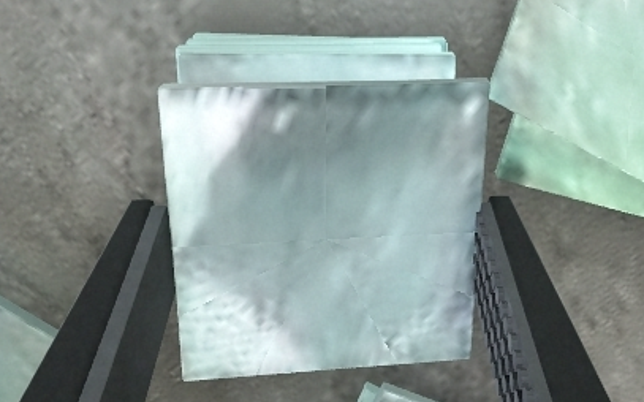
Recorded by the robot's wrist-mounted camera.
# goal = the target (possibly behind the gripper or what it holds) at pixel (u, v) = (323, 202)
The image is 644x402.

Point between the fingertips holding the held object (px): (324, 222)
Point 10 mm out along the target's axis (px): (322, 218)
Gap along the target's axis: 18.5 mm
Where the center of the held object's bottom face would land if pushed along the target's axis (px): (326, 202)

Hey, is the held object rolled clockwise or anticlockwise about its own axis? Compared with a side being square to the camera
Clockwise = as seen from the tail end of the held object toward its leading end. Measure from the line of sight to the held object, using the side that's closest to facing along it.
Anticlockwise

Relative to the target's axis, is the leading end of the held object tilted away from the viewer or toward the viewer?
Toward

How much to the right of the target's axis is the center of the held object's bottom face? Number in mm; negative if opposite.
0.8

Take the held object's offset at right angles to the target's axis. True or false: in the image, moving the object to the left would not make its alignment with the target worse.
True

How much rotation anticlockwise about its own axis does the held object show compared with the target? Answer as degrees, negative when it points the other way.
-0.1
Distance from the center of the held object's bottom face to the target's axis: 0.8 mm
